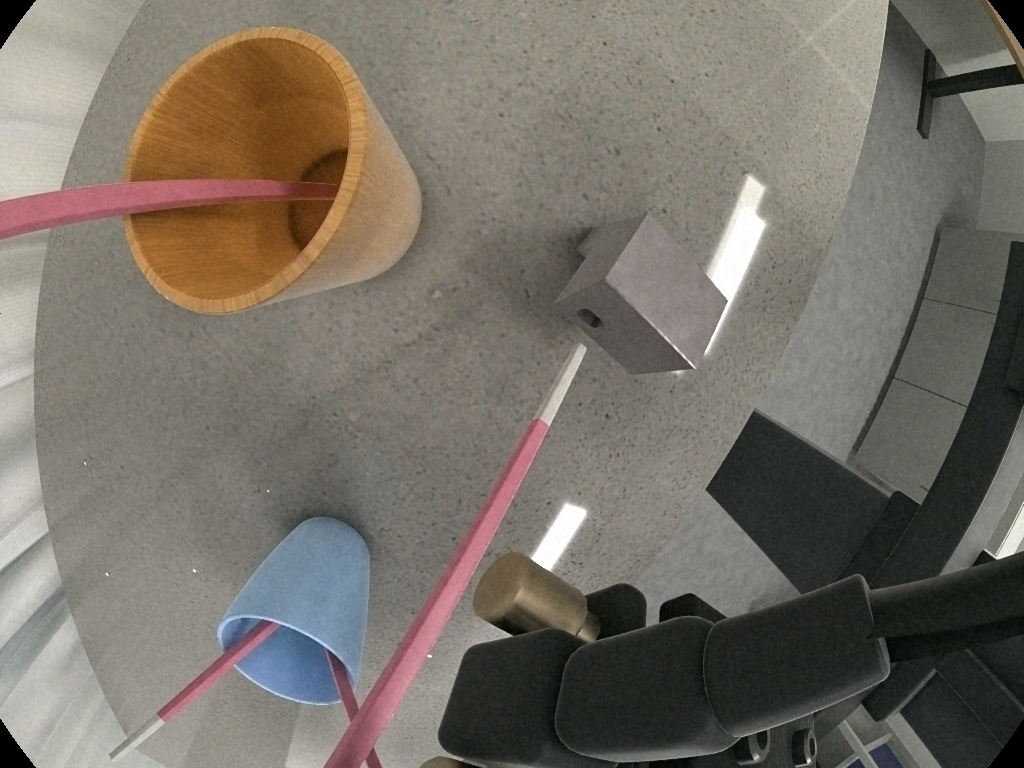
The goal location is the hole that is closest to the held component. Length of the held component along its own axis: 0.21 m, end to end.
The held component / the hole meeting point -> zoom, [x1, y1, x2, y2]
[530, 280, 640, 390]
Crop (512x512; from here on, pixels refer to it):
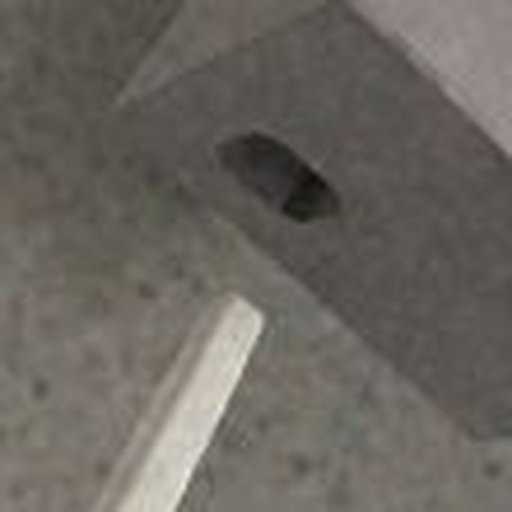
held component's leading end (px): (239,307)
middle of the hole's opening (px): (279,178)
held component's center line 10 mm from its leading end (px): (196,389)
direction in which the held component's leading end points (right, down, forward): [0.45, -0.75, 0.48]
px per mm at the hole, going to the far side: 5.0
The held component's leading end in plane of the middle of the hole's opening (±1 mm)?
no
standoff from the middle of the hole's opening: 11.0 mm
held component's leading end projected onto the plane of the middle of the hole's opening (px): (300,212)
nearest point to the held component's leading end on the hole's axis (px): (216,274)
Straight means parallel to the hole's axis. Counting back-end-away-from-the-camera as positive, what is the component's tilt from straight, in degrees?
-16 degrees
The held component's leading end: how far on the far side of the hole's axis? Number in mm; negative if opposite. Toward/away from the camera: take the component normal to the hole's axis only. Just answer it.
3.5
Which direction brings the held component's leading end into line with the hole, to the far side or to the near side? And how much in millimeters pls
near side, 3.5 mm
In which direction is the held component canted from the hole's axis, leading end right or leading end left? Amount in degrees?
left, 4°
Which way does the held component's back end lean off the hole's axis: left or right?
right
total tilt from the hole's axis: 16°
